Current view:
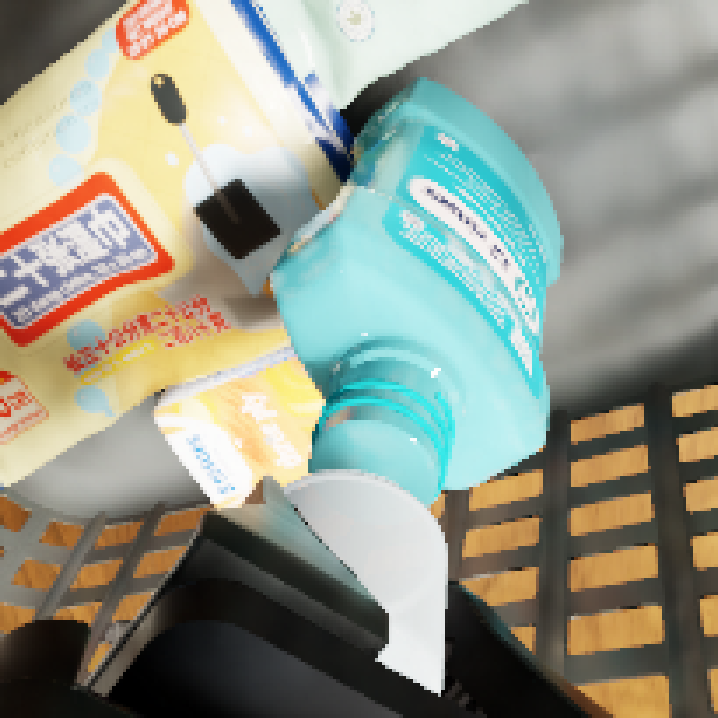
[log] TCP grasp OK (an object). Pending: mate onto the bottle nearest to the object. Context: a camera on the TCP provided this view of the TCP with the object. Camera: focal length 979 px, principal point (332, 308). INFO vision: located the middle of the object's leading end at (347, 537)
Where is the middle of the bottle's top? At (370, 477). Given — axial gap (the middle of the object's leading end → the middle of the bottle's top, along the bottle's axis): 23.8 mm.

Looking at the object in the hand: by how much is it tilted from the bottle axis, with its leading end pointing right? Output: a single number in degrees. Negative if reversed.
-8
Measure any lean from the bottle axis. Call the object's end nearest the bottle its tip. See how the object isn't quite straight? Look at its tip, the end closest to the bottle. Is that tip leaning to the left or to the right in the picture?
Left
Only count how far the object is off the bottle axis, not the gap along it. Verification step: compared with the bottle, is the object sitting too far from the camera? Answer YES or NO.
NO
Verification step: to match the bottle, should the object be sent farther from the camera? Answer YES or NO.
YES
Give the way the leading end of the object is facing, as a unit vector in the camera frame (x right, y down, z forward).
[0.10, -0.49, 0.86]
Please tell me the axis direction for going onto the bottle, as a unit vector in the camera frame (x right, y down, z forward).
[0.23, -0.48, 0.85]
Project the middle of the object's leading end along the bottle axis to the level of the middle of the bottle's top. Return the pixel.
(374, 455)
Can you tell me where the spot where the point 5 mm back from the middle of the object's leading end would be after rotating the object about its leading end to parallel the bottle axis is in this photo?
(341, 557)
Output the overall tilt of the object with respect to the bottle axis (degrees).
8°
